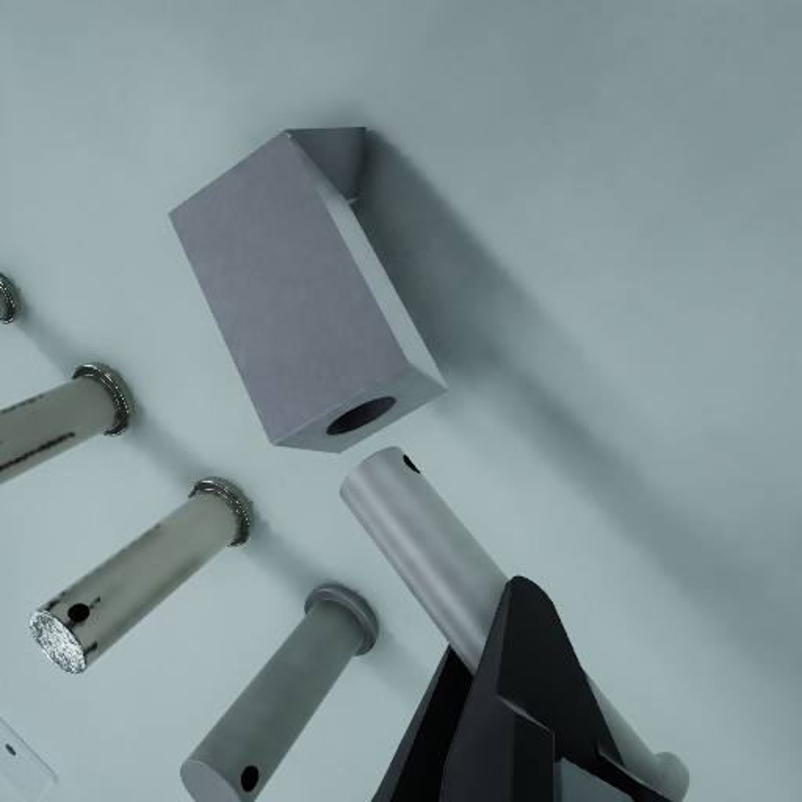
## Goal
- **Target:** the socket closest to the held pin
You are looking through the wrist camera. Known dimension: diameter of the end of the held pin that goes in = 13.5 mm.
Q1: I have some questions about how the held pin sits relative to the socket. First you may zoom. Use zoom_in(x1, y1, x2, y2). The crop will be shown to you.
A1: zoom_in(190, 310, 630, 750)
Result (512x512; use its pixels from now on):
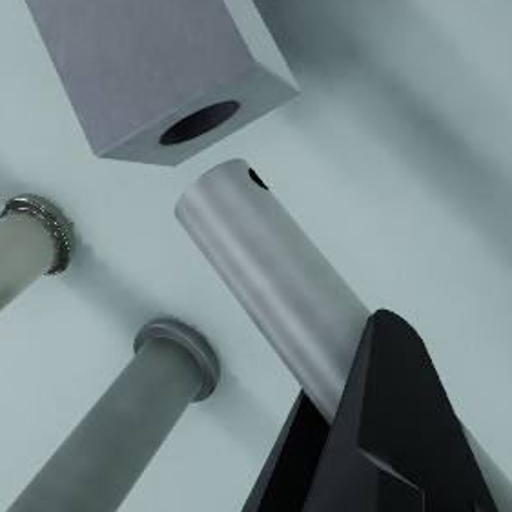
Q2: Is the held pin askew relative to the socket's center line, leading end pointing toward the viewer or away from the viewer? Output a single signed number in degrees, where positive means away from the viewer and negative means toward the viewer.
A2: 10
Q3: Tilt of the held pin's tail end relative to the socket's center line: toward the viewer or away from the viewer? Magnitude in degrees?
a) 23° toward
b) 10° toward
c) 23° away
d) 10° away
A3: b
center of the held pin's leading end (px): (210, 187)
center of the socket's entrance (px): (200, 123)
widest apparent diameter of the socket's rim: 90 px
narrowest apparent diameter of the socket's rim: 23 px
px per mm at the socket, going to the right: 6.3
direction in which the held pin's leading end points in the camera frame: [-0.60, -0.70, 0.39]
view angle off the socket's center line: 75°
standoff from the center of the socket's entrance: 10 mm
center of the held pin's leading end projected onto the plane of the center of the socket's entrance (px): (181, 128)
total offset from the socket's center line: 4 mm
